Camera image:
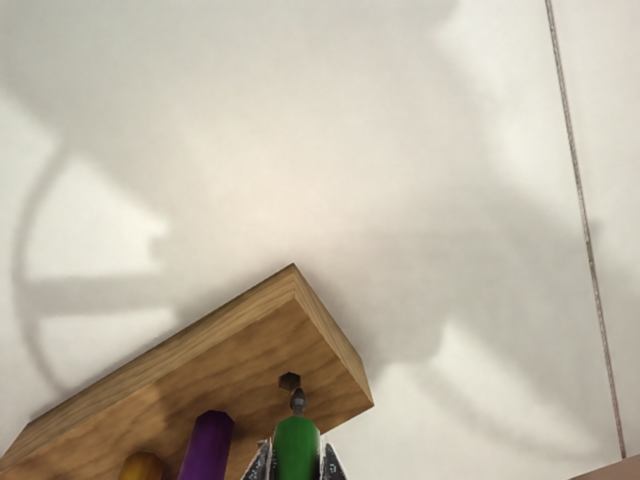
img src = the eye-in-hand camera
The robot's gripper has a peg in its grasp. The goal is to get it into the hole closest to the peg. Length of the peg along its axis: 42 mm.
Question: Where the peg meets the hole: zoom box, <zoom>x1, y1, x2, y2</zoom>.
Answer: <zoom>210, 320, 370, 480</zoom>
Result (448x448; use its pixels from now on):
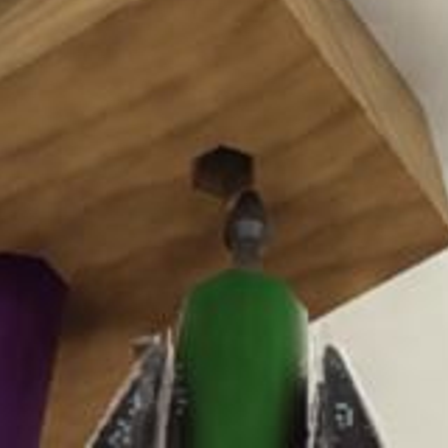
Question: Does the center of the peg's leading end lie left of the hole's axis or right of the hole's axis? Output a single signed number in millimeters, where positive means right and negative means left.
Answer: 2.7
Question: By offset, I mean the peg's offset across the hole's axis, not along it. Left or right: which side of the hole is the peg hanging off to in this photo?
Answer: right
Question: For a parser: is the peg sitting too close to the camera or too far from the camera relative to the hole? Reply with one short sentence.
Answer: It is too far from the camera.
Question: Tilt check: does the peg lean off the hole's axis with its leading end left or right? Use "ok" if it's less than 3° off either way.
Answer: right
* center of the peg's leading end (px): (250, 194)
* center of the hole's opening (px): (223, 174)
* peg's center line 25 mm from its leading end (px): (236, 404)
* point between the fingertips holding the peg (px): (237, 422)
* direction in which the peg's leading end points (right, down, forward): [0.00, -0.36, 0.93]
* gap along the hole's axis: 1.2 mm
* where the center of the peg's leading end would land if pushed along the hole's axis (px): (249, 186)
